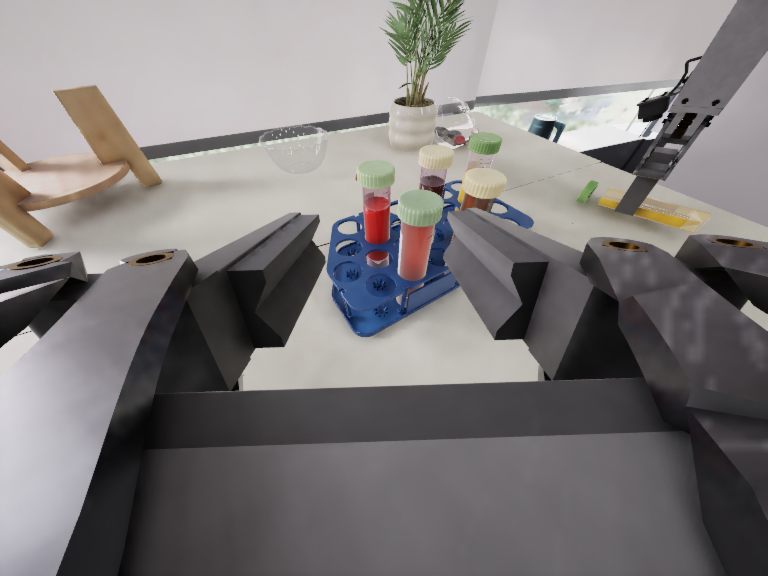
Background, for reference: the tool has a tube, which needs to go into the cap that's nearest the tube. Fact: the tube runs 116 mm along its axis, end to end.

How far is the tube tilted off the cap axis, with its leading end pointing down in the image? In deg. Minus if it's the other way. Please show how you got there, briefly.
Leading end at (603, 195)
50 mm back along its center line: (642, 206)
If it were straight, that would be at (640, 209)
The difference has a component of 3.4 px up in the image
At about 0.88 px/mm, that's 3.4 / 0.88 = 3.9 mm
Its tail end leans asin(3.9 / 50) = 4° that way, so its leading end points down in the image
Final answer: 4

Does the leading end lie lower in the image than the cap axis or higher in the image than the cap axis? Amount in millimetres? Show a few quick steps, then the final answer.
Leading end at (603, 195), cap at (591, 193)
Gap along the axis ≈ 15.8 mm
Pushed straight in, it lands at (592, 191)
Its miss has a component of 2.0 px up in the image
Scale that way ≈ 0.78 px/mm
Offset = 2.0 / 0.78 = 2.6 mm
Final answer: 2.6 mm higher

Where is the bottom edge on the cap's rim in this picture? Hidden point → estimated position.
(584, 202)

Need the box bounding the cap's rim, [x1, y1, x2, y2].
[584, 184, 597, 201]

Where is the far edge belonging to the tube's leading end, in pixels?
(603, 195)

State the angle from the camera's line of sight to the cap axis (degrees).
86

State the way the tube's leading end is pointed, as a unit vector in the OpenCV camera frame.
[-0.70, -0.51, 0.50]
